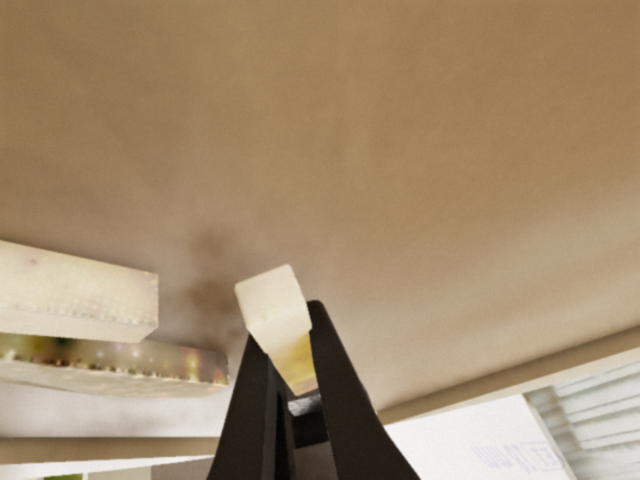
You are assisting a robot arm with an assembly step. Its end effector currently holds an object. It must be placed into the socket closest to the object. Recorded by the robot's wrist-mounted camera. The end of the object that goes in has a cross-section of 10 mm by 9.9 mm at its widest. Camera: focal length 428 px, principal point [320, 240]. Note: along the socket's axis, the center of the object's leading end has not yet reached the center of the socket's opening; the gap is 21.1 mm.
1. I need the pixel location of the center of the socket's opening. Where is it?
[304, 421]
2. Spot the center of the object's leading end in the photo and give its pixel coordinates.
[306, 374]
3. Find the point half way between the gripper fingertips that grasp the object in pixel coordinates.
[290, 320]
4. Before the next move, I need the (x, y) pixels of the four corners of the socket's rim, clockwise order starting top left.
[279, 402], [323, 394], [331, 441], [285, 451]
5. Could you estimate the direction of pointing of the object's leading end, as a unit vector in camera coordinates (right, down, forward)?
[0.11, 0.56, 0.82]
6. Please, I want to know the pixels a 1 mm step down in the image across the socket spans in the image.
3.6
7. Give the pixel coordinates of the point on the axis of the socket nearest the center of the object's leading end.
[295, 408]
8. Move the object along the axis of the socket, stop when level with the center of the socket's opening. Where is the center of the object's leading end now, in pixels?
[314, 391]
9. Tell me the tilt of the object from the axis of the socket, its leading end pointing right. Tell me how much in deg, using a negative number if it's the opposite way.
1
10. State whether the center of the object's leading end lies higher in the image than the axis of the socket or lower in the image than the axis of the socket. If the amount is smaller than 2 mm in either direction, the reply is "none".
higher
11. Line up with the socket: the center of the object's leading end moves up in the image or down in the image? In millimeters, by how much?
down, 8.7 mm
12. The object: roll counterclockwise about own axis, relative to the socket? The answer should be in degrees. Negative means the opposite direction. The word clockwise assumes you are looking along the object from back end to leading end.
12
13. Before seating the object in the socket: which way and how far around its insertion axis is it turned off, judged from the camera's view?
counterclockwise 12°
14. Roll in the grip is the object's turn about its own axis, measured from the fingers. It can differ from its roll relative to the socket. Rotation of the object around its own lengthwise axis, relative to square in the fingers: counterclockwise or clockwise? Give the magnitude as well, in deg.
counterclockwise, 12°
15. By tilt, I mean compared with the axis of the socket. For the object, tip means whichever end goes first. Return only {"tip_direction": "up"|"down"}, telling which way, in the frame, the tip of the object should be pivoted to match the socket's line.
{"tip_direction": "up"}
